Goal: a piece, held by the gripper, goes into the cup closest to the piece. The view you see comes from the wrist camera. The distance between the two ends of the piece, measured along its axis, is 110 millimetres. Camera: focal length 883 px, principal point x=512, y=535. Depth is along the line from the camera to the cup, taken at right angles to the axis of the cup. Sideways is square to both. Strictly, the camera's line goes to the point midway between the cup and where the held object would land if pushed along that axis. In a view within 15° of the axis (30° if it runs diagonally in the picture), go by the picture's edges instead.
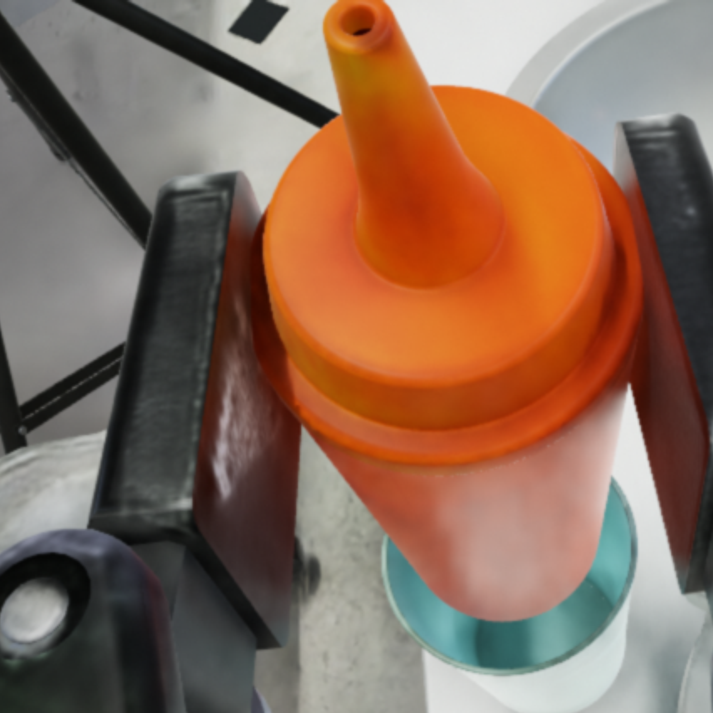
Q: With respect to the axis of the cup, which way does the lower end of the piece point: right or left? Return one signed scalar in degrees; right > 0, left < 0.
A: -2
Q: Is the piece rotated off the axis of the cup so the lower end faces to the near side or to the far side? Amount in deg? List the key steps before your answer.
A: Lower end at x=503, y=527
50 mm back along its center line: x=478, y=422
If it were straight, that would be at x=441, y=381
The difference has a component of 49.5 px to the near side
At about 6.87 px/mm, that's 49.5 / 6.87 = 7.2 mm
Its tail end leans asin(7.2 / 50) = 8° that way, so its lower end points to the far side
Answer: far side, 8 degrees
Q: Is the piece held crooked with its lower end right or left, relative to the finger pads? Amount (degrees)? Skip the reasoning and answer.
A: right, 1 degree
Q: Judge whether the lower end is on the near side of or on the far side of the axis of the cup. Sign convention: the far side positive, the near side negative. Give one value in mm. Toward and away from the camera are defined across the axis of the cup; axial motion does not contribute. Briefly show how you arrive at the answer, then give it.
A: Lower end at x=503, y=527, cup at x=506, y=546
Gap along the axis ≈ 4.3 mm
Pushed straight in, it lands at x=507, y=536
Its miss has a component of 9.2 px to the far side
Scale that way ≈ 5.06 px/mm
Offset = 9.2 / 5.06 = 1.8 mm
Answer: +1.8
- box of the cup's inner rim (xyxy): [388, 436, 632, 667]
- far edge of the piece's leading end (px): x=468, y=445
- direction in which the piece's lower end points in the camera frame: [0.05, 0.25, 0.97]
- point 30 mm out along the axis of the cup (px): x=476, y=477
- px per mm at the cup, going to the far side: 5.1
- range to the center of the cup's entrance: 16.1 cm
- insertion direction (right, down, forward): [0.15, 0.36, 0.92]
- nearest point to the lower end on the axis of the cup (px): x=503, y=538
